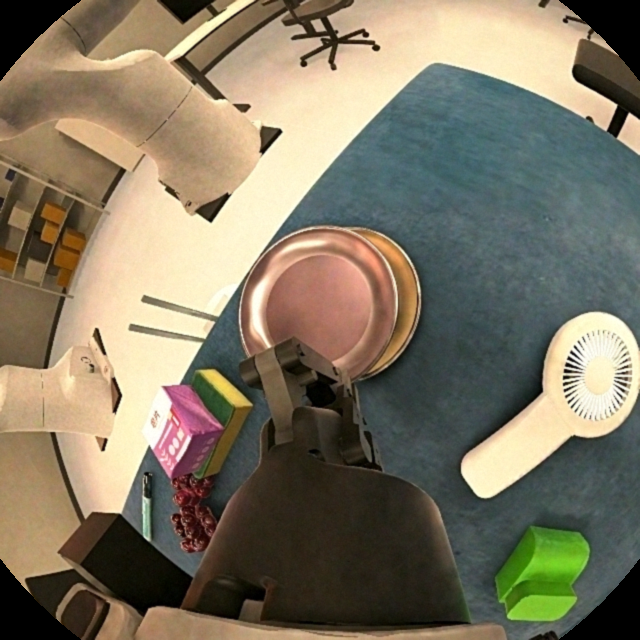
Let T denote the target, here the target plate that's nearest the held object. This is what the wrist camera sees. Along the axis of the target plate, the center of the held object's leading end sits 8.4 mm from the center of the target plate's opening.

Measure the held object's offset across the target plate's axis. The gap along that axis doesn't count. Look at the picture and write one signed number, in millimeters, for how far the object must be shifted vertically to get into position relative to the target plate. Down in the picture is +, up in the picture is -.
-7.4 mm
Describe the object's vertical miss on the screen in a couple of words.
Too far down
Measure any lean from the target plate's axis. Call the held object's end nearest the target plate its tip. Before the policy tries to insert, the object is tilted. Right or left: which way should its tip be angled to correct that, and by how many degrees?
Right, 3 degrees
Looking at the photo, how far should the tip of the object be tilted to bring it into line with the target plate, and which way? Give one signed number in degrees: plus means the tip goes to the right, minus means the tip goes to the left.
3°
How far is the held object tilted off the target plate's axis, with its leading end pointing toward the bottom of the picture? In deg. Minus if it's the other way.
-1
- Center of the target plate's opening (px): (337, 299)
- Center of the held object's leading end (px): (315, 308)
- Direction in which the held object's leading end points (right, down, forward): [0.35, 0.16, 0.92]
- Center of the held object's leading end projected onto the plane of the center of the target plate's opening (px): (319, 310)
